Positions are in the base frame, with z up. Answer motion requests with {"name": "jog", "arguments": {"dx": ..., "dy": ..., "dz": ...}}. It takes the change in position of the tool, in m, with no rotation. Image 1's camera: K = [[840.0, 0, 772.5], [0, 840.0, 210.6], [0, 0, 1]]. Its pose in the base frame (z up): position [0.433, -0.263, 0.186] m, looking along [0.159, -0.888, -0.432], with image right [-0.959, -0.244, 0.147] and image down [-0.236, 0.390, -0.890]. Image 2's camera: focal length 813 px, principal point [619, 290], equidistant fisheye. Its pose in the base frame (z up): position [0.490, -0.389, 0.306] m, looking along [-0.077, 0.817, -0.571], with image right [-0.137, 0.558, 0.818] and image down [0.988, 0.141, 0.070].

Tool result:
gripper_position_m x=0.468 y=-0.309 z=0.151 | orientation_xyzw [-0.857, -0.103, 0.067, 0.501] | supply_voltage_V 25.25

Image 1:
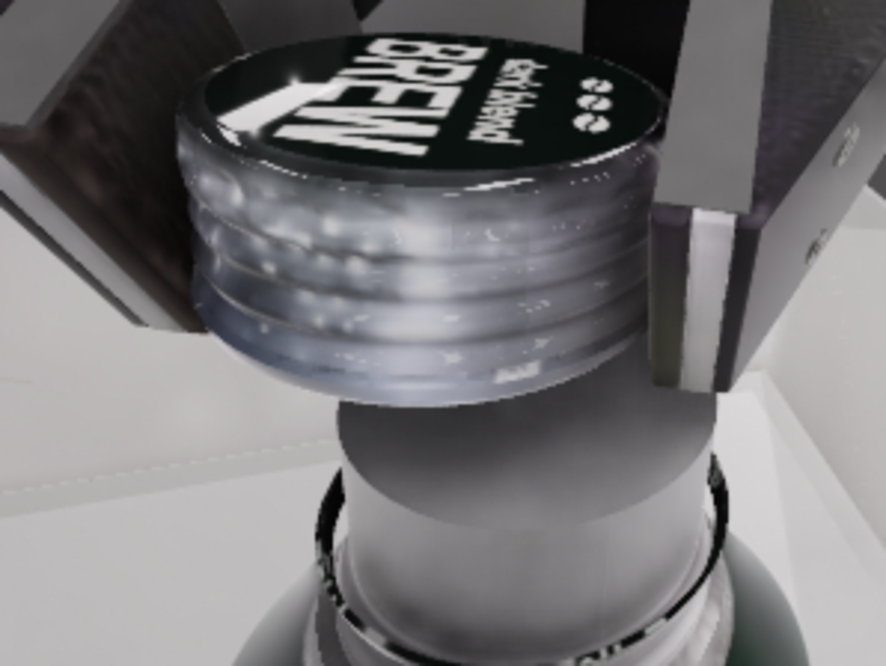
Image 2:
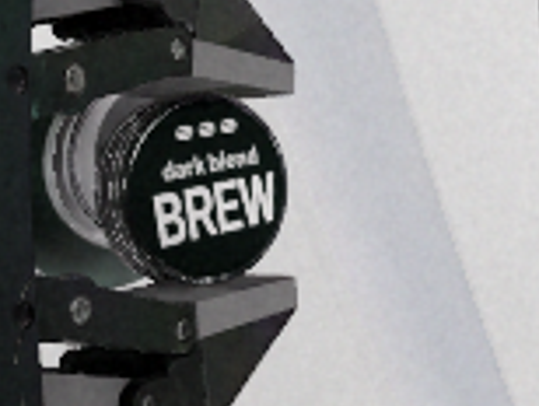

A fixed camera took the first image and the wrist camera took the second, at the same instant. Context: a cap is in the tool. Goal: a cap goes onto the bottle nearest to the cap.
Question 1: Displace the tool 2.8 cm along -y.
{"name": "jog", "arguments": {"dx": 0.000, "dy": -0.028, "dz": 0.000}}
